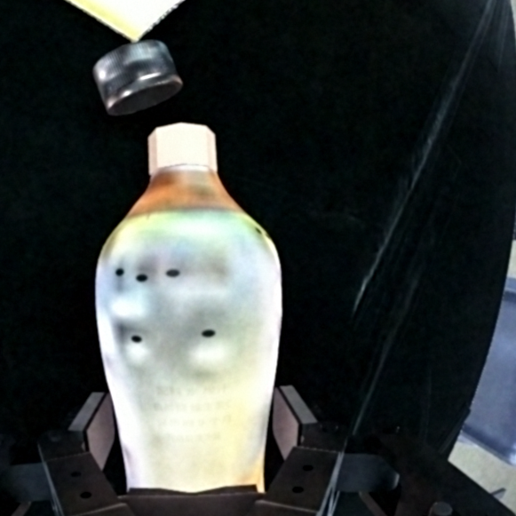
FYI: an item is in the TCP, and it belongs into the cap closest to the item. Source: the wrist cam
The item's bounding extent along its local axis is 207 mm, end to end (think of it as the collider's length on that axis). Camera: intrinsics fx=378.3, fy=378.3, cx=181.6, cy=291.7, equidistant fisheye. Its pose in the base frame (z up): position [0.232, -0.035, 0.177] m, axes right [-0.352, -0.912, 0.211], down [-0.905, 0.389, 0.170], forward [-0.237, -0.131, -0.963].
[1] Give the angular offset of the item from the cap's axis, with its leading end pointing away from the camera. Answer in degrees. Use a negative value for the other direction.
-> 13
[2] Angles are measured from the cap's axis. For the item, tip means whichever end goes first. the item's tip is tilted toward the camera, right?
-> no
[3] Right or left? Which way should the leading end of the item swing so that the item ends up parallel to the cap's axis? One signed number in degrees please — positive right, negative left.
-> -17
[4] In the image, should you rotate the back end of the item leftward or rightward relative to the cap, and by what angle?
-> Rightward, 17°
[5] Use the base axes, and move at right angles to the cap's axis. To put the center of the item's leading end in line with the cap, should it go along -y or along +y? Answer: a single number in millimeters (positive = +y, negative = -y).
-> 7.6
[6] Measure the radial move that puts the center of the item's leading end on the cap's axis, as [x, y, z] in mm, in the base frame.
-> [0.0, 7.6, -2.0]
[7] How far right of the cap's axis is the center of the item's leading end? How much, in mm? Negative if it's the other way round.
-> 7.9
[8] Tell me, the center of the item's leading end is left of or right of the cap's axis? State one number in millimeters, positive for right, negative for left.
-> 7.9
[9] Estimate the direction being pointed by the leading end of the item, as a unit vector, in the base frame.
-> [0.93, -0.34, -0.12]
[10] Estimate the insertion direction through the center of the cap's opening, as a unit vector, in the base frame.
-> [1.00, 0.00, 0.01]
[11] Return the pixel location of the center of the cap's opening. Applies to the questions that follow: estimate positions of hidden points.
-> (145, 98)
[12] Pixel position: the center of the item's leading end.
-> (181, 135)
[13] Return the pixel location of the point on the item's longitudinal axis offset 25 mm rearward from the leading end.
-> (184, 197)
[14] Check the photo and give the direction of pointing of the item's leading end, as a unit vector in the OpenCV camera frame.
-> [-0.04, -1.00, -0.06]
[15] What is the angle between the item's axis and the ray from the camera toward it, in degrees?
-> 70
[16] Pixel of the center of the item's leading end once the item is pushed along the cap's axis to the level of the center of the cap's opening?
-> (164, 91)
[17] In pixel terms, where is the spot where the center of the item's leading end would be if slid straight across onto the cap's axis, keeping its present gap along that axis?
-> (162, 142)
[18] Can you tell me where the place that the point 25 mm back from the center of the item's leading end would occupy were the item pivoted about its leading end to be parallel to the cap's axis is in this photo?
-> (204, 194)
